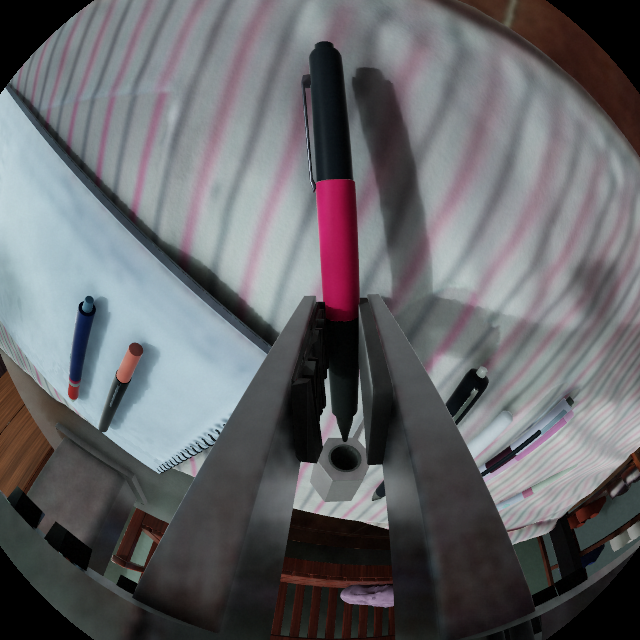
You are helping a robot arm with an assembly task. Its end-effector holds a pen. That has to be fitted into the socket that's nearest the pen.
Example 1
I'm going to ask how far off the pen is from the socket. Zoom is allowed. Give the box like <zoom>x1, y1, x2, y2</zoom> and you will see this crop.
<zoom>290, 380, 400, 490</zoom>
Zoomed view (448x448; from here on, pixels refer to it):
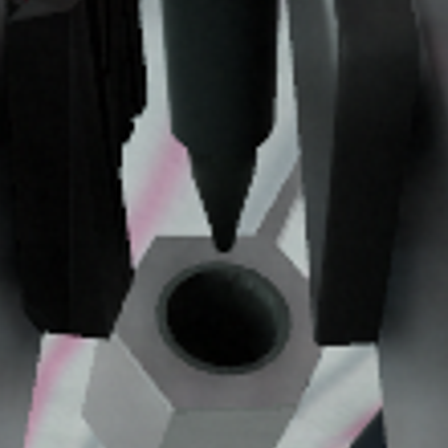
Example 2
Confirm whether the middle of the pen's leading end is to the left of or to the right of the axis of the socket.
Left
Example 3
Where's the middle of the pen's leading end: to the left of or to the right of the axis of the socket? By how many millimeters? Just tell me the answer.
Left, 2.3 mm
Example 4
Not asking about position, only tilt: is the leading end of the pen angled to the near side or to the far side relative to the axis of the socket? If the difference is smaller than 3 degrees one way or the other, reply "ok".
Near side
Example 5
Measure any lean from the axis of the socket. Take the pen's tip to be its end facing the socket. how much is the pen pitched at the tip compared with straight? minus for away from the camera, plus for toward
+5°
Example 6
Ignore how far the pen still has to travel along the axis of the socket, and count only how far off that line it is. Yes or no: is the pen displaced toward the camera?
No
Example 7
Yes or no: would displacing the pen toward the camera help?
Yes
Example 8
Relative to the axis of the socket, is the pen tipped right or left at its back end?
Left
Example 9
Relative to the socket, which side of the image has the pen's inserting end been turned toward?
Right
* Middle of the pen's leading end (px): (224, 245)
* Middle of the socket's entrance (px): (224, 317)
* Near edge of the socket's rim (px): (207, 364)
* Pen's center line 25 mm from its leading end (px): (220, 44)
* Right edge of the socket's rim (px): (280, 334)
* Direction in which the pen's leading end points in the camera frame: [0.06, 0.93, 0.36]
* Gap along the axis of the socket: 2.1 mm
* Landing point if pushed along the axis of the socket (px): (220, 256)
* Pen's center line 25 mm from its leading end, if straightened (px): (278, 74)
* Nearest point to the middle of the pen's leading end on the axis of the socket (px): (228, 306)
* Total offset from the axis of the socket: 7.2 mm
